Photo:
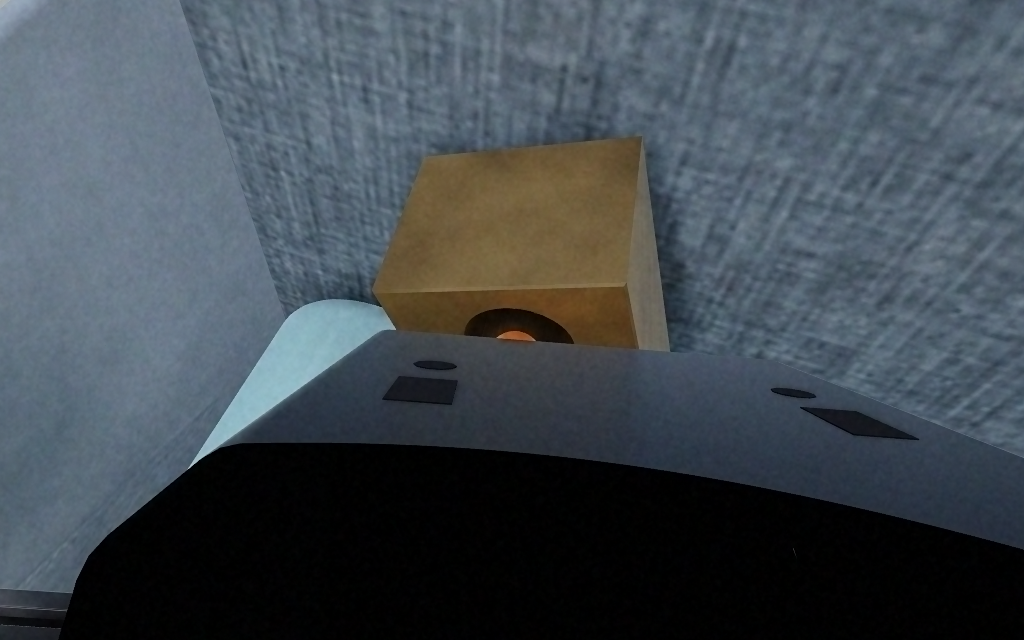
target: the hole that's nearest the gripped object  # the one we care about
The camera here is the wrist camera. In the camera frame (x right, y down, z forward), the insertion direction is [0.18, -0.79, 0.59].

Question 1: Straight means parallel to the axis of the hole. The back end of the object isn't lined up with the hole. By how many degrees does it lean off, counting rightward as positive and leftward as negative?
+4.8°
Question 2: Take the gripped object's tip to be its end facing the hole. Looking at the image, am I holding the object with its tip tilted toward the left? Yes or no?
Yes
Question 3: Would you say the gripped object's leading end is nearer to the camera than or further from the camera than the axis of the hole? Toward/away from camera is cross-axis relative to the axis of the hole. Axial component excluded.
nearer
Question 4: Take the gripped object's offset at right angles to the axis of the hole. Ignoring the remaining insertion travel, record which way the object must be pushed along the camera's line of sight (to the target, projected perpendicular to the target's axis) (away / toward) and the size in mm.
Away, 4.1 mm
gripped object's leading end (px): [517, 335]
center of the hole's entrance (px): [519, 343]
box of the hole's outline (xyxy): [464, 308, 575, 374]
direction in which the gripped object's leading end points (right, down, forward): [0.09, -0.79, 0.61]
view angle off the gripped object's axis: 54.0°
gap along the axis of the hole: 1.1 mm
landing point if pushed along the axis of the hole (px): [518, 330]
